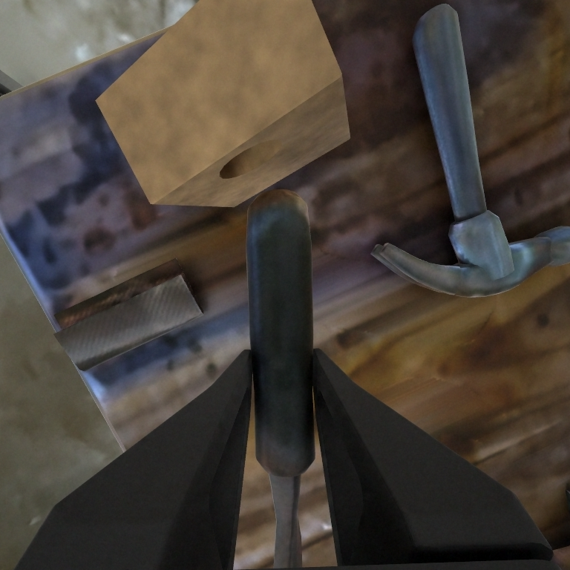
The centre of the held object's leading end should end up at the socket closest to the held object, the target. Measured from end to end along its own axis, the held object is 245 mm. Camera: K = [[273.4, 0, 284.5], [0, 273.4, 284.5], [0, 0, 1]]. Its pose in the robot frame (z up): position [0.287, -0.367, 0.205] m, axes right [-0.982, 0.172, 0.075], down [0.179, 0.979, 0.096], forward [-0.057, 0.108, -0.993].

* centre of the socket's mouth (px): (250, 160)
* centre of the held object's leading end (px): (277, 198)
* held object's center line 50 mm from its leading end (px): (280, 311)
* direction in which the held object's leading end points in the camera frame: [-0.03, -0.99, 0.13]
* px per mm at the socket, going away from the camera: 0.8
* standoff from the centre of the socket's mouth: 17.7 mm
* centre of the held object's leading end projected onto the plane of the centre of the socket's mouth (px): (259, 160)

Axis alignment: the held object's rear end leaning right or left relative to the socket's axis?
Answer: left

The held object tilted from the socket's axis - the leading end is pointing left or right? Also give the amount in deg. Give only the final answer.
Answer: right, 22°

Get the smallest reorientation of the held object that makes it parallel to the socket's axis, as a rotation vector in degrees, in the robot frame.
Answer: [-13, -4, 24]

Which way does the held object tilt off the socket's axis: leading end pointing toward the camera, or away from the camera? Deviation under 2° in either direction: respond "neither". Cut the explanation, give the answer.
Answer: away

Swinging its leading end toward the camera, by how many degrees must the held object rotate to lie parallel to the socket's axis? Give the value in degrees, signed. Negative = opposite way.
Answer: 17

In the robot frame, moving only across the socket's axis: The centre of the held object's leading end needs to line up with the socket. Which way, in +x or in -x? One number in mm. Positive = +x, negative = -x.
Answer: 3.8

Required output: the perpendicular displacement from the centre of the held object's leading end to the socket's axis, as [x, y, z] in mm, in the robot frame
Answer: [3.8, 1.1, 4.3]

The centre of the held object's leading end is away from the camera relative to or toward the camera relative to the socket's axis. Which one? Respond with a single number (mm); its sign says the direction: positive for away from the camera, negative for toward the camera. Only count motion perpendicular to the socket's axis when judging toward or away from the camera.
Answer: 4.7

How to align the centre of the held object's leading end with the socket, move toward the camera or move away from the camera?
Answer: toward
